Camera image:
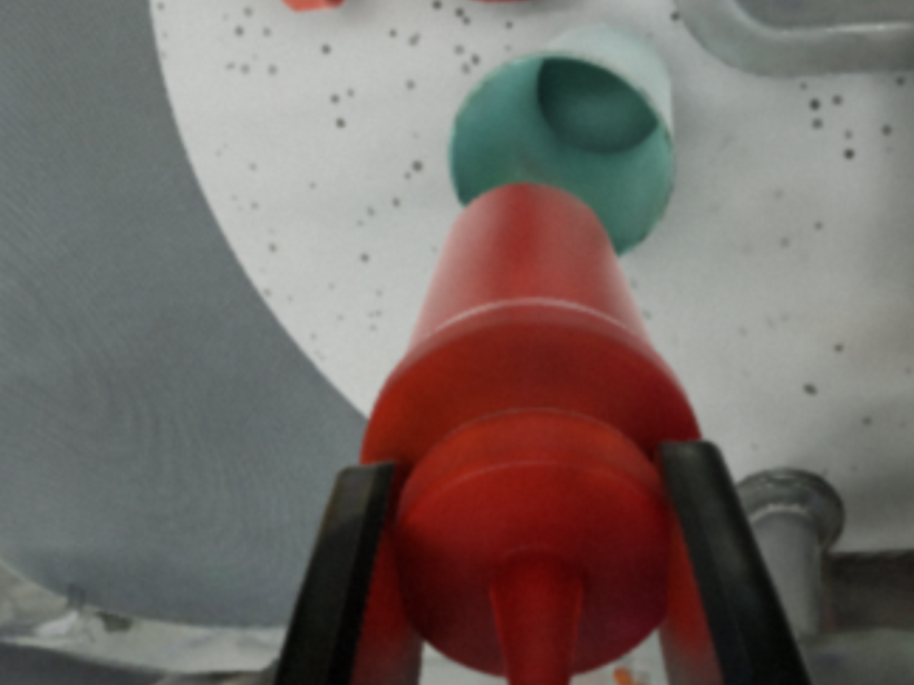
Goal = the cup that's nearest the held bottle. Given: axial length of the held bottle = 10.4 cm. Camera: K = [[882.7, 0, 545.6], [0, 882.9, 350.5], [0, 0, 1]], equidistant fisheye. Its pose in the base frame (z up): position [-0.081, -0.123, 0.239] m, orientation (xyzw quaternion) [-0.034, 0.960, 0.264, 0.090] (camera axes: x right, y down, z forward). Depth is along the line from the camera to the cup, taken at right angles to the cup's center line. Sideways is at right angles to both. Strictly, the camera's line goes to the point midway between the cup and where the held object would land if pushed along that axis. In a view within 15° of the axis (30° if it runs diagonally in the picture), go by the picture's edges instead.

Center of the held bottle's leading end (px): (527, 263)
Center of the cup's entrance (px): (558, 165)
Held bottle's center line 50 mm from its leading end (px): (530, 386)
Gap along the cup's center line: 29 mm
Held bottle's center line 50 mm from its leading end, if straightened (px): (449, 418)
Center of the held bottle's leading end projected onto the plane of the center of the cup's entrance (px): (555, 206)
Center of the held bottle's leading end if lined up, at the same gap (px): (529, 216)
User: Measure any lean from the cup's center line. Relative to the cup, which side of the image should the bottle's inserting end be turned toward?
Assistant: Right
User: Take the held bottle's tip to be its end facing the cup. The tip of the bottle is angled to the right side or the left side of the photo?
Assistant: It is angled to the left side.
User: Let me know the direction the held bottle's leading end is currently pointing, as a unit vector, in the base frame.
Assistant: [0.21, 0.11, -0.97]
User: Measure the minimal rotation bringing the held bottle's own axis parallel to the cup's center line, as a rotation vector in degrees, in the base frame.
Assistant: [-7, 12, 0]
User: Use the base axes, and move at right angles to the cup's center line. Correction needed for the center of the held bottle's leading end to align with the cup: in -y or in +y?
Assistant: -y
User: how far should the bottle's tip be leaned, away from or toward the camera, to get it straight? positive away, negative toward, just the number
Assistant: -11°
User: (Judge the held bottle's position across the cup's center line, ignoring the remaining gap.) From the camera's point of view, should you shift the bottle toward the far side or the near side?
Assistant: The near side
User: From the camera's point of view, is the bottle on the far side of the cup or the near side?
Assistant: The far side
